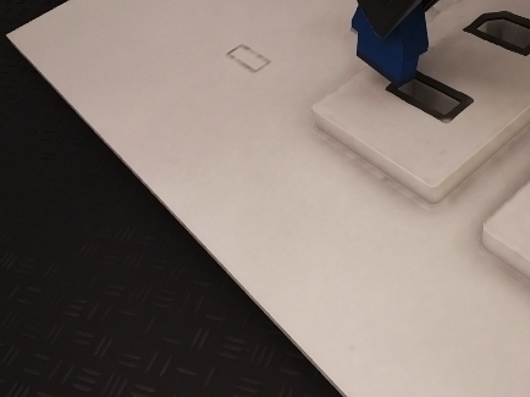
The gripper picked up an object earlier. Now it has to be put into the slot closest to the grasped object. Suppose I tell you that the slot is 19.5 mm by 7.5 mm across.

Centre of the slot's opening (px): (428, 94)
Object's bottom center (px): (385, 66)
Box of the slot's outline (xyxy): [394, 74, 463, 115]
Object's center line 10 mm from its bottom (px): (388, 37)
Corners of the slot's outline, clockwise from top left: (394, 87), (412, 74), (463, 100), (445, 115)
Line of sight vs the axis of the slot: 50°
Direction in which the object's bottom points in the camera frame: [0.00, 0.59, 0.81]
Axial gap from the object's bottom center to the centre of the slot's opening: 7 mm
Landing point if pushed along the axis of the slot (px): (387, 86)
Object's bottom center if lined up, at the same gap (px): (427, 73)
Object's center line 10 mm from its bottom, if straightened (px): (381, 37)

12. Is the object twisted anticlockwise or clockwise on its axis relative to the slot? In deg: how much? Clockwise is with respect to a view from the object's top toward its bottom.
Clockwise, 3°

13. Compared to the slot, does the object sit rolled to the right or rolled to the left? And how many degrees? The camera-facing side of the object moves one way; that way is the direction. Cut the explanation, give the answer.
Left, 3°

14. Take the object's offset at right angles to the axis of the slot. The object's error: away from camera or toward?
Away from the camera.

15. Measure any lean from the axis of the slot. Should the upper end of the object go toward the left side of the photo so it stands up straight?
Yes

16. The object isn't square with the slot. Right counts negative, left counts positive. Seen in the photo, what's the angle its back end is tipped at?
-11°
